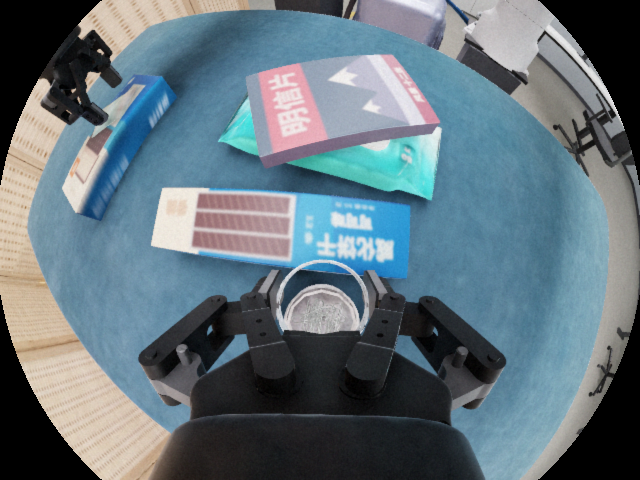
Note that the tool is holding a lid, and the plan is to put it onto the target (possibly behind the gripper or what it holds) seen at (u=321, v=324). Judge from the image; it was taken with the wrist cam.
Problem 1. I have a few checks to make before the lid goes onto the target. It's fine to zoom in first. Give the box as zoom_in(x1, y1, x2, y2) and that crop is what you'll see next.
zoom_in(230, 200, 410, 380)
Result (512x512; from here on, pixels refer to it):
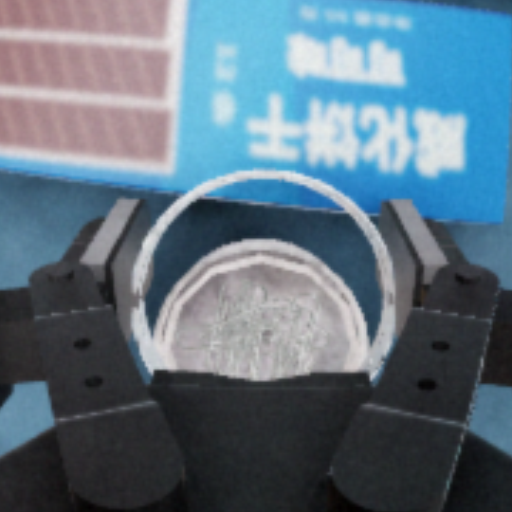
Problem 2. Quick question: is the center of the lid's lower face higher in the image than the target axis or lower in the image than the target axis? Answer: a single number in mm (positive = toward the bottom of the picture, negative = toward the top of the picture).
-16
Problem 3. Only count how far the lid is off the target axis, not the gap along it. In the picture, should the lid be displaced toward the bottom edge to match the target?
Yes
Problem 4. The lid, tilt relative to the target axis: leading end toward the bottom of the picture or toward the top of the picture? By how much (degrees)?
2° down
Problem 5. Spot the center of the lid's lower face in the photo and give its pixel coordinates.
[263, 298]
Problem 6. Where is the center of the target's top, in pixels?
[260, 355]
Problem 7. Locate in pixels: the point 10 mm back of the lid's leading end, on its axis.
[263, 302]
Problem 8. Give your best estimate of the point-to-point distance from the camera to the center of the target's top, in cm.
16.4 cm
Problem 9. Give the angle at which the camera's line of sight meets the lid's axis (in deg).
6
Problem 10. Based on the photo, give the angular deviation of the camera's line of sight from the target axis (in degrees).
13
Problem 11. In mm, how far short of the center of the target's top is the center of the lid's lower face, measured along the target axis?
Can't tell exactly from nearly end-on: about 5 to 23 mm. A side view would settle it.
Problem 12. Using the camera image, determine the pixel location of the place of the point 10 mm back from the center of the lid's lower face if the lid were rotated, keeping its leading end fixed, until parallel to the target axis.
[264, 304]
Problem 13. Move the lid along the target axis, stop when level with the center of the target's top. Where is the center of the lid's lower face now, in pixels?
[263, 293]
